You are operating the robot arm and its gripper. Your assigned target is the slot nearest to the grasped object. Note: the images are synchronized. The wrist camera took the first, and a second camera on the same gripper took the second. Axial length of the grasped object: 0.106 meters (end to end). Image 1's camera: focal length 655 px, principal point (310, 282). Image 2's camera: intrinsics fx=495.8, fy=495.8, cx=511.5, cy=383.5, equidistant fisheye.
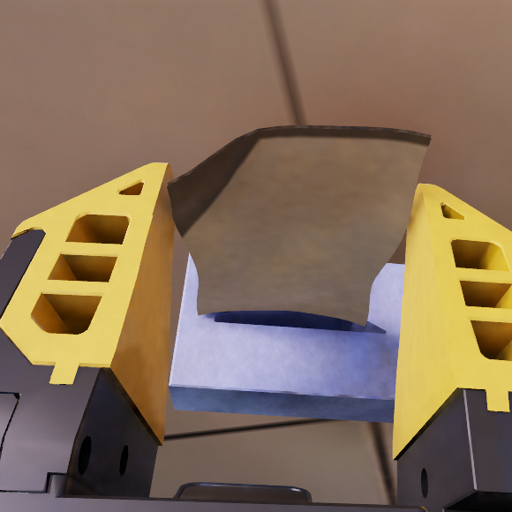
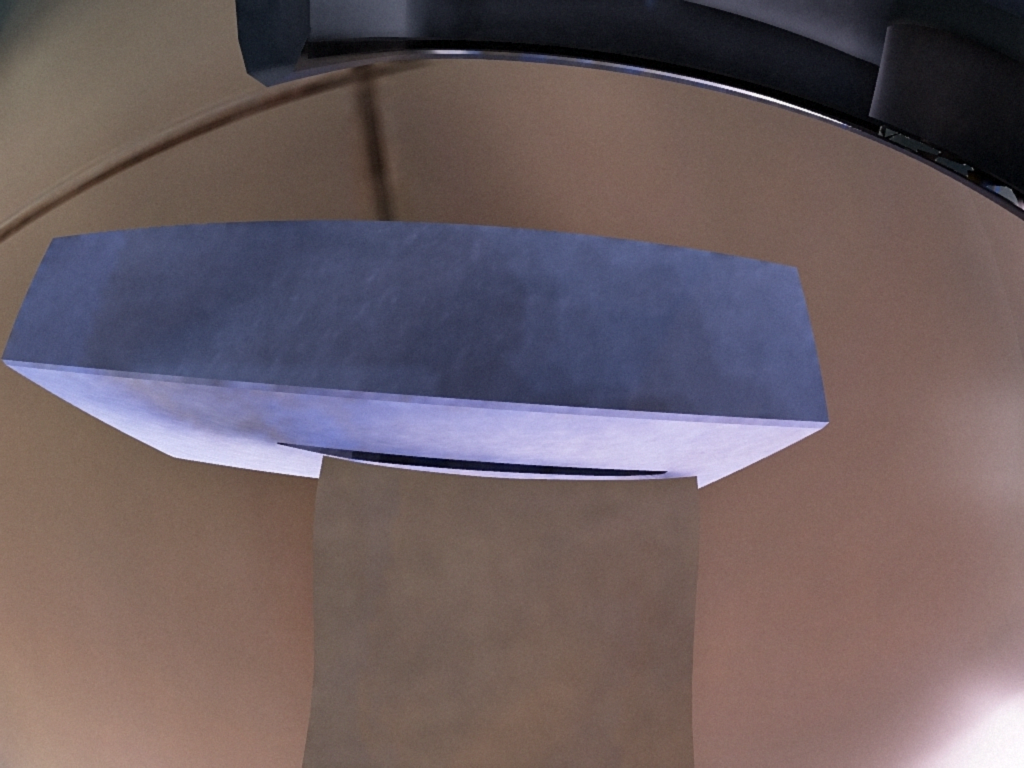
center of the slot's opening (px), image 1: (301, 319)
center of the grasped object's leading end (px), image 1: (282, 315)
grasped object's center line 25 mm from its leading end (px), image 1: (286, 286)
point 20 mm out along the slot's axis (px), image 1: (305, 289)
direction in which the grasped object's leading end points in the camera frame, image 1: [-0.09, 0.39, 0.92]
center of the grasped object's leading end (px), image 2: (512, 471)
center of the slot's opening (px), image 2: (468, 465)
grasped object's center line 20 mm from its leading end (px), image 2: (504, 606)
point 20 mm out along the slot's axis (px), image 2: (459, 602)
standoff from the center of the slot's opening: 0.2 mm
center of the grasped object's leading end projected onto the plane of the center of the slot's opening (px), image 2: (512, 469)
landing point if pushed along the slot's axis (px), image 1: (282, 315)
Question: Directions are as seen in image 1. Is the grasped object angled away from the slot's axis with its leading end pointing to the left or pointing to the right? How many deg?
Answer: 1° left
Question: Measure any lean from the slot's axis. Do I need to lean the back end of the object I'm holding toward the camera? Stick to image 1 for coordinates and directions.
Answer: No.
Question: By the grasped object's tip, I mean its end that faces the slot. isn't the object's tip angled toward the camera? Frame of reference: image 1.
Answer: no
